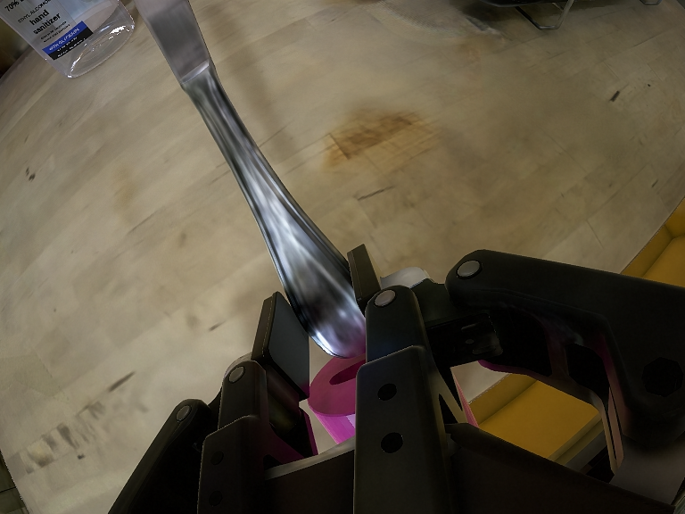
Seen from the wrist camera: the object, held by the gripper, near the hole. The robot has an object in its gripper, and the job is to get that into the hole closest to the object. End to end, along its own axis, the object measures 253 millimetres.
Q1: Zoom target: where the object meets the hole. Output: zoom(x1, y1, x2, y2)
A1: zoom(180, 30, 550, 400)
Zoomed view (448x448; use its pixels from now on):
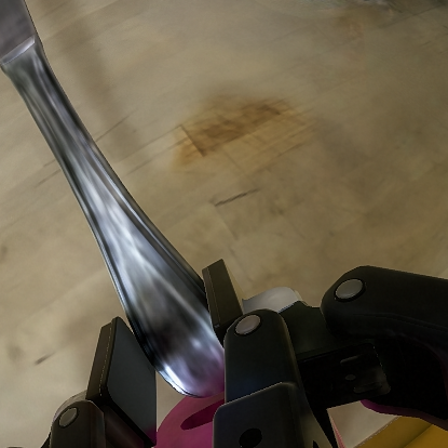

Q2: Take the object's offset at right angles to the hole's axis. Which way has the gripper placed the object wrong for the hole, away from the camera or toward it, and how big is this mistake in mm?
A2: Away from the camera, 6.1 mm.

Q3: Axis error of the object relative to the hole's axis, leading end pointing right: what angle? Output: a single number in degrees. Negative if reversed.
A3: 1

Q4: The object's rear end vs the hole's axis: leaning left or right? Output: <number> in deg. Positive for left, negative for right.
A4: 1
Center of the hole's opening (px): [227, 405]
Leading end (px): [221, 391]
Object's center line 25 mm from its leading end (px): [180, 325]
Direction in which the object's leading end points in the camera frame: [0.50, 0.85, 0.15]
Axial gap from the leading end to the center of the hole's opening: 2.2 mm
